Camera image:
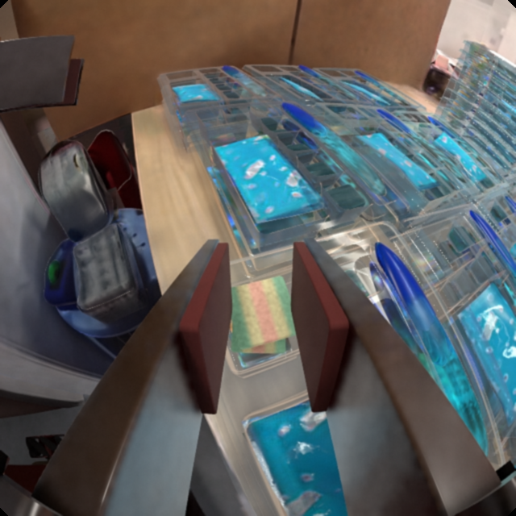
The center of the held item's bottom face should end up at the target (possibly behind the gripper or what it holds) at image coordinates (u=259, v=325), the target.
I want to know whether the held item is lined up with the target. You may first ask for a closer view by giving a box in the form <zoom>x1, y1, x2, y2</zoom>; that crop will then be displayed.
<zoom>180, 250, 320, 390</zoom>
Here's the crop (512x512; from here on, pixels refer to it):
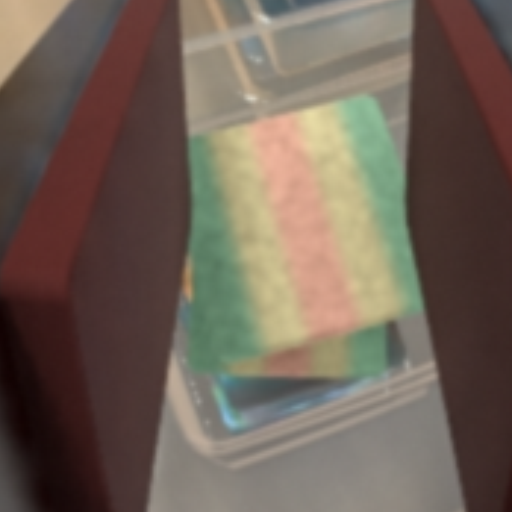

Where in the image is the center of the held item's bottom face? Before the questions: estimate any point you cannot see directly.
(301, 229)

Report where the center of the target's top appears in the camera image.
(289, 274)

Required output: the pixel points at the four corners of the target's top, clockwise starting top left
(196, 177), (383, 184), (389, 375), (185, 370)

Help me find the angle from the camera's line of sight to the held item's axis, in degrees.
20.7°

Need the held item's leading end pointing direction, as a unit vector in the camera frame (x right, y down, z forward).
[0.00, 0.55, 0.83]

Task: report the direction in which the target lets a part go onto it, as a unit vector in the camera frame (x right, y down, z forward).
[-0.06, 0.55, 0.83]

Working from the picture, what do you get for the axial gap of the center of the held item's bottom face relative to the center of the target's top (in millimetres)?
14.5 mm

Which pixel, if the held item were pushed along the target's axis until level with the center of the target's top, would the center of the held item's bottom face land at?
(290, 276)

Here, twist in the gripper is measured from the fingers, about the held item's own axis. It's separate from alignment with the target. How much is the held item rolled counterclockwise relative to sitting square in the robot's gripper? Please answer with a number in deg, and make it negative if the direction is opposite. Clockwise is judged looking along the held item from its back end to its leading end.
14.7

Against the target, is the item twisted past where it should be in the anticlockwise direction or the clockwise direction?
anticlockwise

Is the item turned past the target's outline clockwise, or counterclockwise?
counterclockwise
